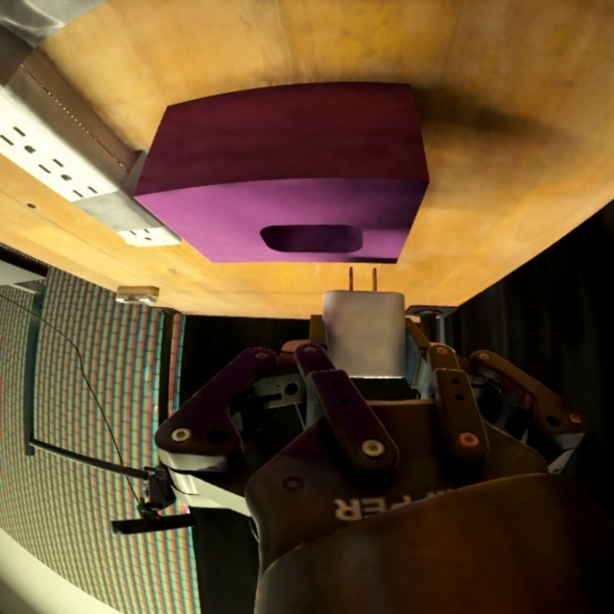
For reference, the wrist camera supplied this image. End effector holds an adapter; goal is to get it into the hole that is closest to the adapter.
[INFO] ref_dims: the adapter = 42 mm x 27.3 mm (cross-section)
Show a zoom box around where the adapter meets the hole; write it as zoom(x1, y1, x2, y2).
zoom(230, 150, 510, 430)
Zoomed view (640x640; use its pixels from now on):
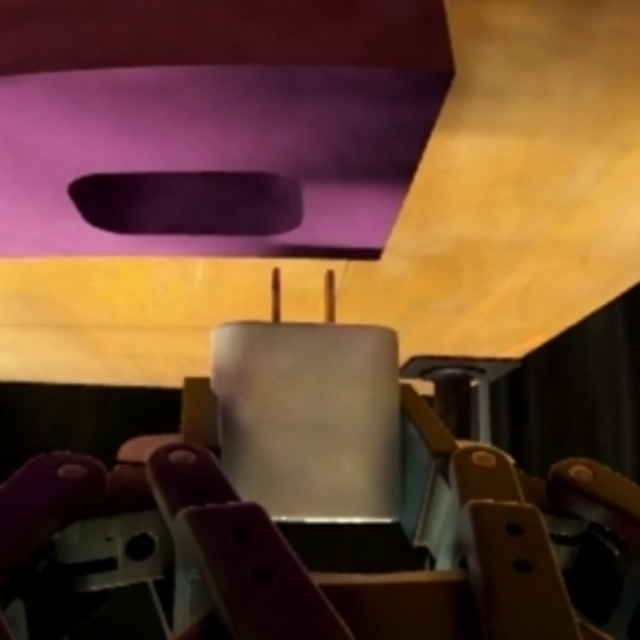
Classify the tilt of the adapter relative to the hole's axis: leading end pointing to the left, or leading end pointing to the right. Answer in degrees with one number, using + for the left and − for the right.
1
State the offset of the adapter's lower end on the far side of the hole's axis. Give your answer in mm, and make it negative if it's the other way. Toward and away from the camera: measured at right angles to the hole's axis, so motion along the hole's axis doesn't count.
29.8
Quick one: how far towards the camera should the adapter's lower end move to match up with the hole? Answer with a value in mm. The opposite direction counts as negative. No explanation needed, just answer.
29.8
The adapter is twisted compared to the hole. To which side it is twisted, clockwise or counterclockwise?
Clockwise
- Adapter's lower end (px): x=302, y=270
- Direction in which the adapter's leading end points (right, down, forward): [0.04, -0.98, 0.20]
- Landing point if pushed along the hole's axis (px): x=302, y=260
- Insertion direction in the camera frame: [0.05, -0.98, 0.20]
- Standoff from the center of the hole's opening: 2.4 mm
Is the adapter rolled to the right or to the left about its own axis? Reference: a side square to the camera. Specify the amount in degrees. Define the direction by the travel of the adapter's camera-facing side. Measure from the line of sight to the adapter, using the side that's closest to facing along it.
7 degrees right
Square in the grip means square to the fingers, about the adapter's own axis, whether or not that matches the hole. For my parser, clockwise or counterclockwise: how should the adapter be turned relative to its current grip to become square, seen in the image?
clockwise
